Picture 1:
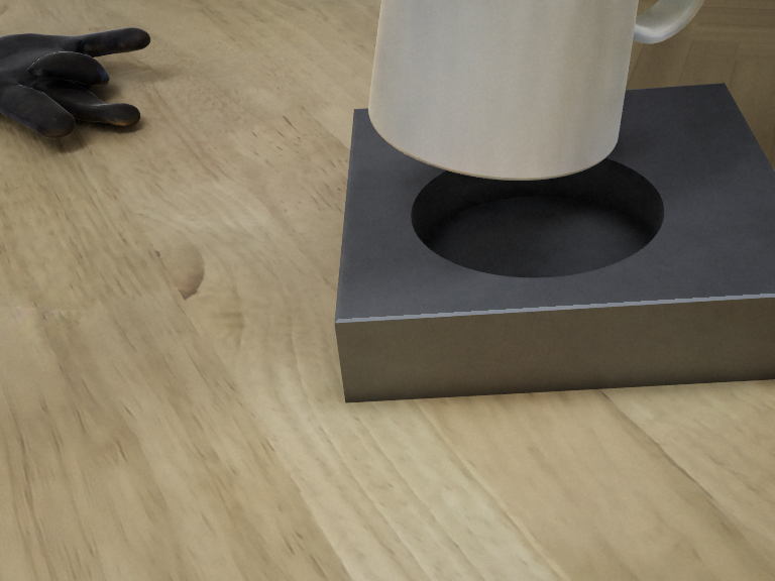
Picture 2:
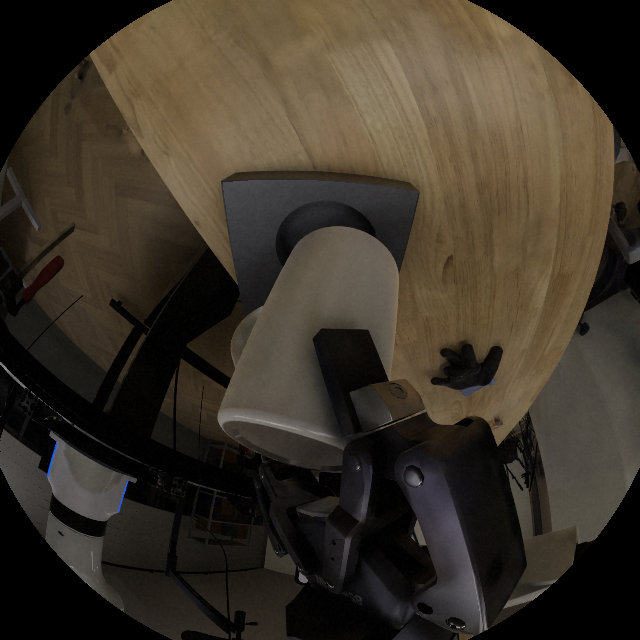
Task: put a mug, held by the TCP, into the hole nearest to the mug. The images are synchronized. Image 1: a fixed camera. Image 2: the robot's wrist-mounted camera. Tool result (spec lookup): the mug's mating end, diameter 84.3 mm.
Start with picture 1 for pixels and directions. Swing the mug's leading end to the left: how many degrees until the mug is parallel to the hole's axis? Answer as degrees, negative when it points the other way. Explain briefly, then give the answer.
Leading end at (492,120)
30 mm back along its center line: (504,36)
If it were straight, that would be at (489,36)
The difference has a component of 14.3 px to the right
At about 3.11 px/mm, that's 14.3 / 3.11 = 4.6 mm
Its back end leans asin(4.6 / 30) = 9° that way, so its leading end points to the left
So: -9
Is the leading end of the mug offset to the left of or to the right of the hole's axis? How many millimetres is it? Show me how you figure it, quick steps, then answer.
Leading end at (492,120), hole at (535,207)
Gap along the axis ≈ 32.3 mm
Pushed straight in, it lands at (495,202)
Its miss has a component of 40.3 px to the left
Scale that way ≈ 2.86 px/mm
Offset = 40.3 / 2.86 = 14.1 mm
So: left, 14.1 mm
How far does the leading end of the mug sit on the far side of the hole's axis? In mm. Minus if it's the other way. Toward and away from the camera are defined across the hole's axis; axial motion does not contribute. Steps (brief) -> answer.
Picture 1: leading end at (492,120), hole at (535,207)
Picture 2: leading end at (342,277), hole at (326,249)
Let g be the gap along the axis, d the offset away from picture 1's camera, and s the offset to the right in picture 1
s ≈ -14.1 mm
In picture 1 it looks 29.8 mm out along the axis: 0.86 g + 0.51 d + 0.01 s = 29.8
In picture 2 it looks 19.7 mm out along the axis: 0.48 g + 0.88 d - 0.03 s = 19.7
Solving: g = 32.3 mm, d = 4.3 mm
So: +4.3
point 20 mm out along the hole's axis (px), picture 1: (535,157)
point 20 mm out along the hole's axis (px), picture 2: (325,261)
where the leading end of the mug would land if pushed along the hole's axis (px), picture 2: (342,256)
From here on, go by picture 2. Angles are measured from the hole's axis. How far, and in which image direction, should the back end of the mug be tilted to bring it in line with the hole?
9° to the right
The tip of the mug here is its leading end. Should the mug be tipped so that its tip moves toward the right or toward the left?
Its tip should move toward the left.
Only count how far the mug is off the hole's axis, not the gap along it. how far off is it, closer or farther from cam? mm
farther, 5.7 mm
